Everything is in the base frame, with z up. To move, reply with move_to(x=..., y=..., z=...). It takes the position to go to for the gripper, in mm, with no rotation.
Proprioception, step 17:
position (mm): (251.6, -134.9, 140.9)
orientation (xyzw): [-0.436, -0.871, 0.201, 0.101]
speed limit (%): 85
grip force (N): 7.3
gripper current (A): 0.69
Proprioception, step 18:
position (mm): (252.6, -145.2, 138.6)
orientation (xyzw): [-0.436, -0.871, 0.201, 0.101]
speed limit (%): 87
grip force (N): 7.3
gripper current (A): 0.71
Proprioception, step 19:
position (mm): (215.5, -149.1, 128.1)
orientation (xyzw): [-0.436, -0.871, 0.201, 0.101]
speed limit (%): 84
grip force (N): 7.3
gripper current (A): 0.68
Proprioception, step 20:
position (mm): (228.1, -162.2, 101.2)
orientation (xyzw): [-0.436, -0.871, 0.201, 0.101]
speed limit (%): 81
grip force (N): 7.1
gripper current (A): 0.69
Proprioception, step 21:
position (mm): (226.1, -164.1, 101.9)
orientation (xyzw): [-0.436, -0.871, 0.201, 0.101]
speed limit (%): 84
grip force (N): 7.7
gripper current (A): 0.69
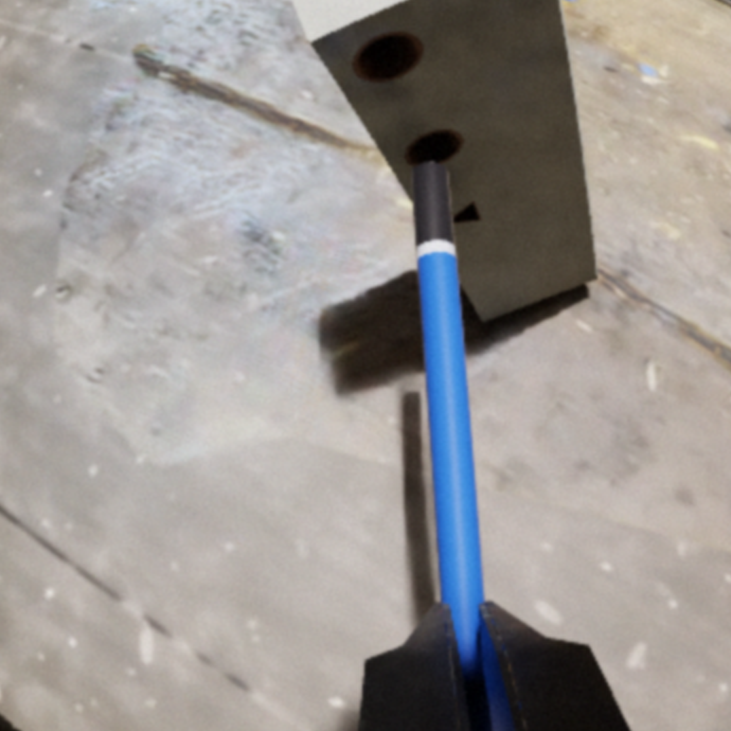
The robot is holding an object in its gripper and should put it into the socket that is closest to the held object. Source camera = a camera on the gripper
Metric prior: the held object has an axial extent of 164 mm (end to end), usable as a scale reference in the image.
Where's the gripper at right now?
(226.1, -164.1, 101.9)

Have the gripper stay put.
move_to(x=226.1, y=-164.1, z=101.9)

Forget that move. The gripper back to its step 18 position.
move_to(x=252.6, y=-145.2, z=138.6)
